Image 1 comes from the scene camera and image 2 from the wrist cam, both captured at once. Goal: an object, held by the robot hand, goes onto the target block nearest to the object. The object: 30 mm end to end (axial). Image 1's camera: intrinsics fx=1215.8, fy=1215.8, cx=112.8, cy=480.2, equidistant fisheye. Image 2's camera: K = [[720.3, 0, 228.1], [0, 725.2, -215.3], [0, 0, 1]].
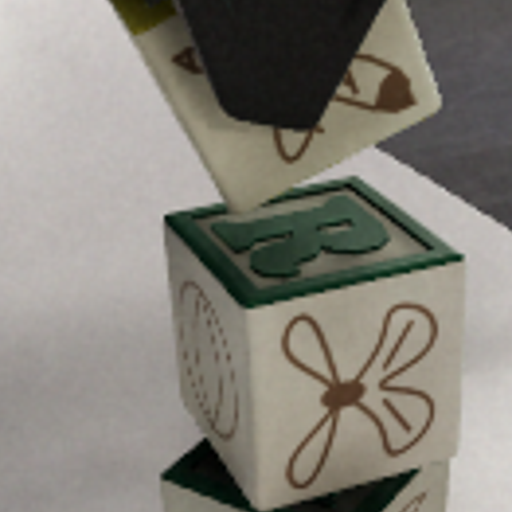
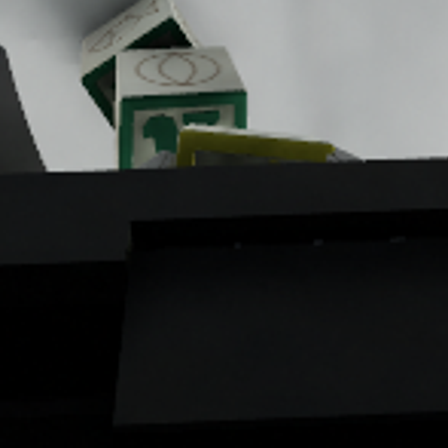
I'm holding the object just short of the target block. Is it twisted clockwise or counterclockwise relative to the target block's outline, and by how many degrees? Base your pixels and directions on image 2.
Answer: Clockwise, 6 degrees.
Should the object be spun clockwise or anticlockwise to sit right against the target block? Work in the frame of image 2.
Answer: anticlockwise
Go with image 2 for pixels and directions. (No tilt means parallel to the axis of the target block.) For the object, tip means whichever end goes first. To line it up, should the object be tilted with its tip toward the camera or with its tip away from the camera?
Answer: Tilt it 25° with its tip toward the camera.
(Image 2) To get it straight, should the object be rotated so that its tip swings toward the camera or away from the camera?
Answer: Toward the camera
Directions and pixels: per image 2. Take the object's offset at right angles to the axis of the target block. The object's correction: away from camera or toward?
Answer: Toward the camera.
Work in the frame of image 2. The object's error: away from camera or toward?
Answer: Away from the camera.
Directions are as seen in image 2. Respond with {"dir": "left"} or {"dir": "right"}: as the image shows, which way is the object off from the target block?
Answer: {"dir": "right"}
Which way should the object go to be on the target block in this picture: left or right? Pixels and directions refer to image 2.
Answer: left
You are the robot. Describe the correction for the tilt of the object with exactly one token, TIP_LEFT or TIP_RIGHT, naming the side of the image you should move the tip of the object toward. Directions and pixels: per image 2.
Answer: TIP_LEFT
